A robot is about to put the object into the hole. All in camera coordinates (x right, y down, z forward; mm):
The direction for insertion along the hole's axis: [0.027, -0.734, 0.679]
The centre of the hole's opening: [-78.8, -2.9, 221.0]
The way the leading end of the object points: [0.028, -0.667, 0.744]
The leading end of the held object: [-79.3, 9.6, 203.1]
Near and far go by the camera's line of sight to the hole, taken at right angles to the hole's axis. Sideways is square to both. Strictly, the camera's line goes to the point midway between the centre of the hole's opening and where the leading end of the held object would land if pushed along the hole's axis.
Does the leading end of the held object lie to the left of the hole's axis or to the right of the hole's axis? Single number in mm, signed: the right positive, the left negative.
-2.1
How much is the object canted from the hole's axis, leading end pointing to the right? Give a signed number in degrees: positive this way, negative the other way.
3
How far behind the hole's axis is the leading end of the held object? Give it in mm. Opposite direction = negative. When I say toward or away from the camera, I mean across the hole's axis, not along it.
-4.1
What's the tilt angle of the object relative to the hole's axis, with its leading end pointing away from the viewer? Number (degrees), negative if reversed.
5
